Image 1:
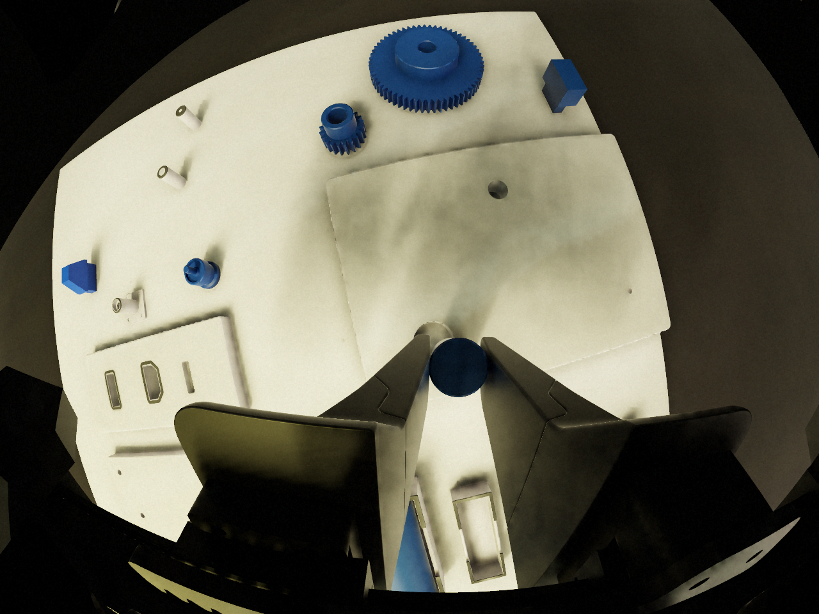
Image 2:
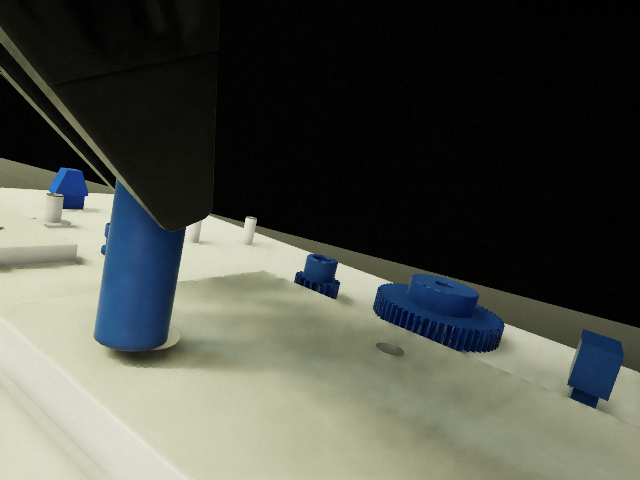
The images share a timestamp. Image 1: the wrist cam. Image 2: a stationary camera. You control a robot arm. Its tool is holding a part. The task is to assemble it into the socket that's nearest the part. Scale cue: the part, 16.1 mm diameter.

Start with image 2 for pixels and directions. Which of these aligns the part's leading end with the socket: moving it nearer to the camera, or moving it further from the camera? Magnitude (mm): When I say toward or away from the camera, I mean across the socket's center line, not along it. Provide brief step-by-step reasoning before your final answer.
Leading end at (131, 338), socket at (145, 334)
Gap along the axis ≈ 3.0 mm
Pushed straight in, it lands at (129, 349)
Its miss has a component of 16.4 px nearer to the camera
Scale that way ≈ 1.86 px/mm
Offset = 16.4 / 1.86 = 8.8 mm
Answer: 8.8 mm further
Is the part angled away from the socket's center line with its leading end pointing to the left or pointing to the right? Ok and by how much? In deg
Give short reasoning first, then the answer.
Leading end at (131, 338)
20 mm back along its center line: (144, 255)
If it were straight, that would be at (143, 256)
The difference has a component of 0.8 px to the right
At about 4.71 px/mm, that's 0.8 / 4.71 = 0.2 mm
Its tail end leans asin(0.2 / 20) = 1° that way, so its leading end points to the left
Answer: 1° left
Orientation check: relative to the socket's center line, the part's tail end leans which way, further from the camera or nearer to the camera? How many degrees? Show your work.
If it were straight, the part would be seen about 64° from end-on
It's seen about 68° from end-on
Its tail end leans 68 - 64 = 4° further from the camera, so its leading end points nearer to the camera
Answer: 4° further
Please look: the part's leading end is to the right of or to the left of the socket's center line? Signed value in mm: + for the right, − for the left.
-3.0
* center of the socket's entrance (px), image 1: (433, 342)
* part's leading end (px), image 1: (450, 357)
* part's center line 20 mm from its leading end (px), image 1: (453, 360)
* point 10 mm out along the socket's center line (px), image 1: (434, 343)
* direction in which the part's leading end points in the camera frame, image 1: [0.07, 0.09, 0.99]
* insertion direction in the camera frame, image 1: [0.02, 0.06, 1.00]
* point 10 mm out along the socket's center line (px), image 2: (150, 297)
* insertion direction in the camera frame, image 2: [-0.21, 0.96, 0.18]
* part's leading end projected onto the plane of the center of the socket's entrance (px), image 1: (450, 357)
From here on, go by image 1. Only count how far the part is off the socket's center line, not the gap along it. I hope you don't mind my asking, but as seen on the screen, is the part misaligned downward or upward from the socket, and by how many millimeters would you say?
Downward, 6.3 mm
